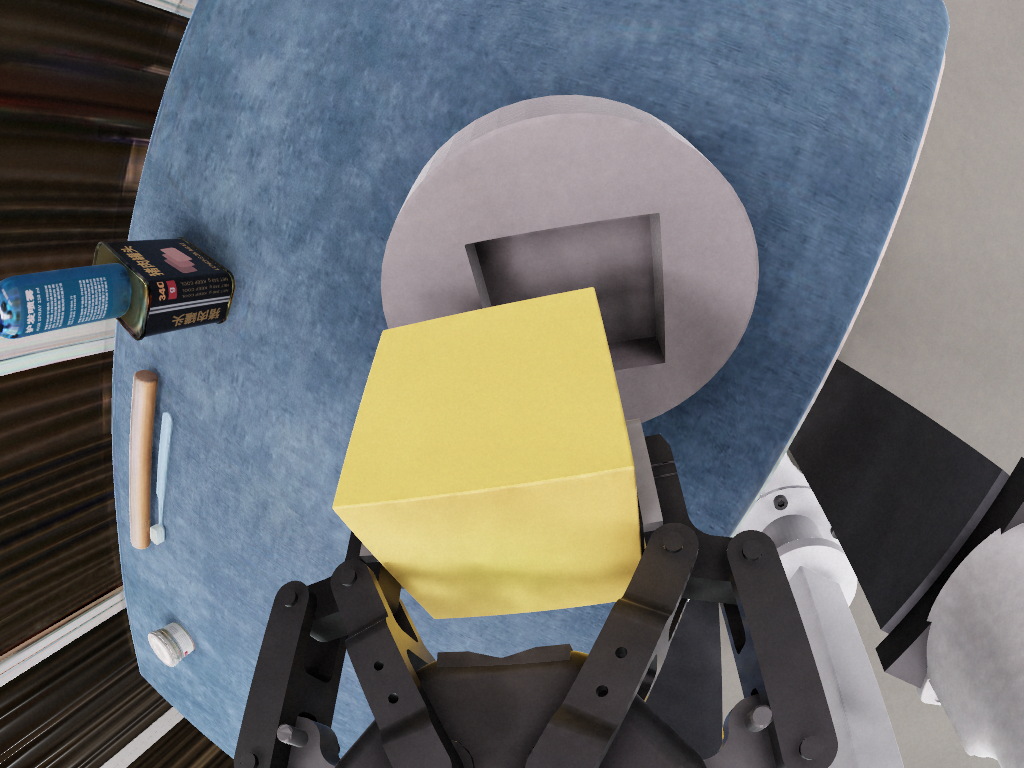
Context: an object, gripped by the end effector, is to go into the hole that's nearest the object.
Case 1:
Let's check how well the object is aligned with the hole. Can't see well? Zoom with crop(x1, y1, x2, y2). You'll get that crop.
crop(250, 160, 810, 720)
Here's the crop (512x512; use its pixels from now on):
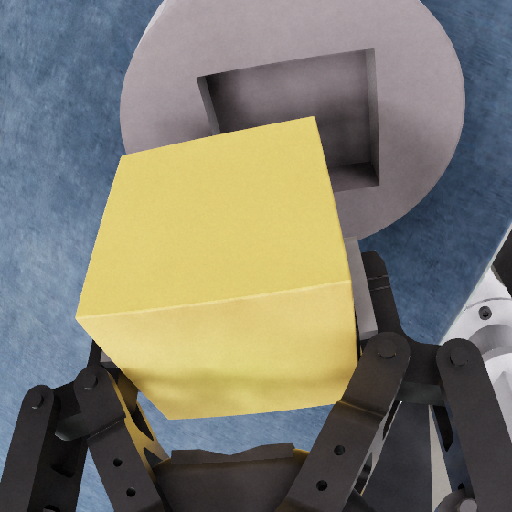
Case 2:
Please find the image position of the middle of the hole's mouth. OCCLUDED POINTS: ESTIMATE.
x=297, y=135
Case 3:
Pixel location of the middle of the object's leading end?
x=237, y=207
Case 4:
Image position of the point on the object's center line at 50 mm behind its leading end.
x=237, y=316
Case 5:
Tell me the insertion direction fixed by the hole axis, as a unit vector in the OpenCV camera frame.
[0.00, -0.67, 0.74]
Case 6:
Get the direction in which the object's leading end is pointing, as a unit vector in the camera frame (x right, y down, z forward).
[0.00, -0.68, 0.74]
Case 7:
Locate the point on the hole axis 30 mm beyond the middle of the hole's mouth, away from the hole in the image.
x=304, y=180
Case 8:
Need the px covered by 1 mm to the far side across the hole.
2.0
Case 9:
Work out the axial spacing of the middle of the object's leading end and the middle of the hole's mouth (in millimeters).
31.4 mm
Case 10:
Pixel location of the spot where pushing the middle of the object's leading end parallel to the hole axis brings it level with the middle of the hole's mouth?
x=238, y=159
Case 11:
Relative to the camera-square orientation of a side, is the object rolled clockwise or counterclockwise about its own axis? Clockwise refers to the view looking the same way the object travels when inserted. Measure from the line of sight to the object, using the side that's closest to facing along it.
counterclockwise
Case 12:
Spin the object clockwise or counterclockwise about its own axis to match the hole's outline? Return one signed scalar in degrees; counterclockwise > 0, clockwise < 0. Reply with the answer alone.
-2
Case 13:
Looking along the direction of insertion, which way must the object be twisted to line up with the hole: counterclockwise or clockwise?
clockwise
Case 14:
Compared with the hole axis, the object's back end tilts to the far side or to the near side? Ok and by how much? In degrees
0 deg
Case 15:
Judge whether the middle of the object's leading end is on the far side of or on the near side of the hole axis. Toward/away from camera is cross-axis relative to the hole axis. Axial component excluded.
far side
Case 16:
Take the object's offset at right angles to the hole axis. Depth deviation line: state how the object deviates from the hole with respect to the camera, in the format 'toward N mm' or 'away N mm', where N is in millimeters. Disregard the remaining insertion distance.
away 10.3 mm
